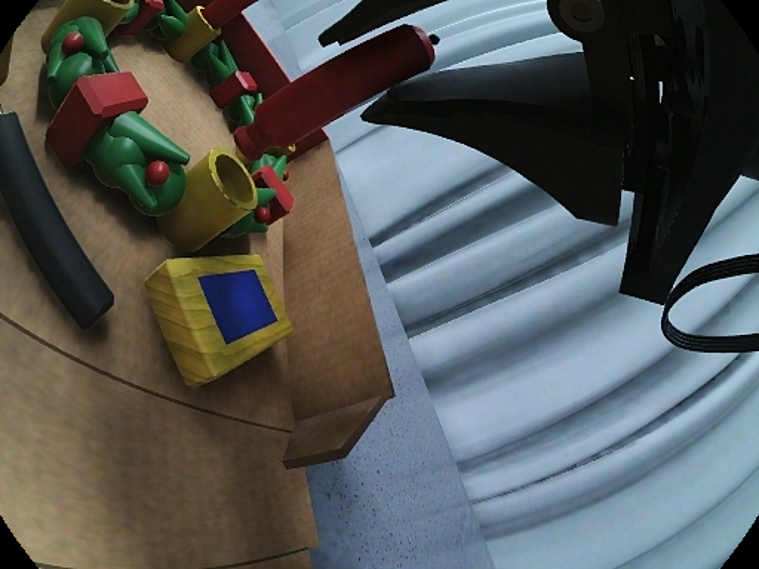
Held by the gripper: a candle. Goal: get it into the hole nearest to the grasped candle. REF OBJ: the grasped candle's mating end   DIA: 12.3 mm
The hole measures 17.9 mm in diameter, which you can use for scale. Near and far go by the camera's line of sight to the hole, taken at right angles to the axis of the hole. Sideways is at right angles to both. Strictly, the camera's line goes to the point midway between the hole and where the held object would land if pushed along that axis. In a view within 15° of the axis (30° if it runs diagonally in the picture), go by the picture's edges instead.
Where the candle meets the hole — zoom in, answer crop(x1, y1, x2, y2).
crop(120, 20, 380, 280)
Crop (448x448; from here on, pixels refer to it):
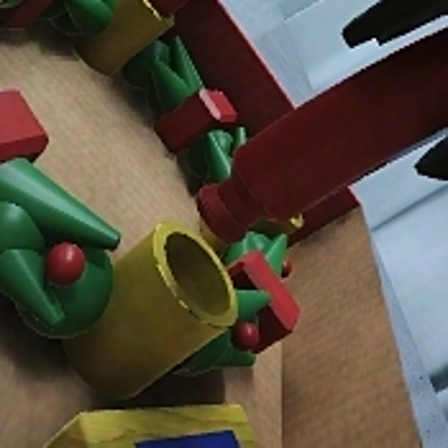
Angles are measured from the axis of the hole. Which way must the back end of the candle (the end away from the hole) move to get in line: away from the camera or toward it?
Toward it
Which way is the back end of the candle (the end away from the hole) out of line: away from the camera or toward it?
Away from the camera
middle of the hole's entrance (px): (198, 273)
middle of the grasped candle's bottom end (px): (214, 220)
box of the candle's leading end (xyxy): [192, 193, 235, 247]
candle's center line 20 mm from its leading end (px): (309, 153)
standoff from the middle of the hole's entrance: 9 mm
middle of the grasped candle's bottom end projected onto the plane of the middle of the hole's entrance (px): (176, 248)
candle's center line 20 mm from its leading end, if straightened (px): (310, 156)
